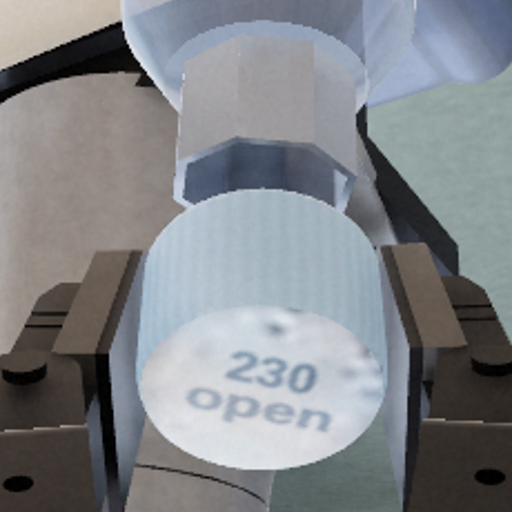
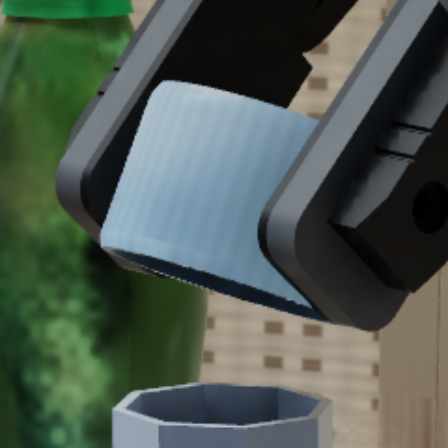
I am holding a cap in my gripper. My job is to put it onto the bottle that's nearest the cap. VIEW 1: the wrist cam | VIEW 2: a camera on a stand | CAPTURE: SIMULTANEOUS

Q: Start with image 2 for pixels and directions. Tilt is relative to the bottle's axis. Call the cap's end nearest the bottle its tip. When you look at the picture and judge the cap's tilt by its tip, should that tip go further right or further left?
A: The tip should go further right.
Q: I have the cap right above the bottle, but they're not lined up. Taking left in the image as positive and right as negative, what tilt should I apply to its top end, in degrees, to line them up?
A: 18°
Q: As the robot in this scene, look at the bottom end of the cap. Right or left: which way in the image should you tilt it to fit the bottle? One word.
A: right
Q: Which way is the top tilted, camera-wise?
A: Away from the camera.
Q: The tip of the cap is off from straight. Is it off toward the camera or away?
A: toward
